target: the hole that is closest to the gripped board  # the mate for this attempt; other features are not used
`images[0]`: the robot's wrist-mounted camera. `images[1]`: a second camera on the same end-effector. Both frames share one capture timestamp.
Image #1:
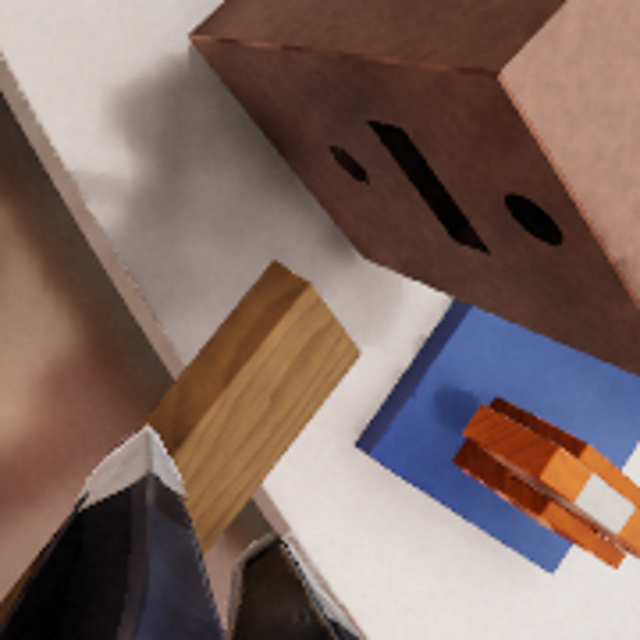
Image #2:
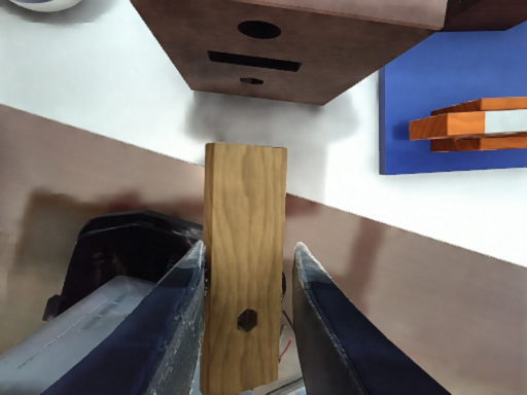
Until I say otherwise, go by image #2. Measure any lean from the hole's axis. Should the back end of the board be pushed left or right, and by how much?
Left, 3.6°

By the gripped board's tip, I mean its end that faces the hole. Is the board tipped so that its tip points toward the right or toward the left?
Its tip points toward the left.

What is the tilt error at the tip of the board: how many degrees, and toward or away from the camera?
2.2° away from the camera

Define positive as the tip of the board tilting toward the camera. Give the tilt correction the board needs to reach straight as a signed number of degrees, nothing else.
2.2
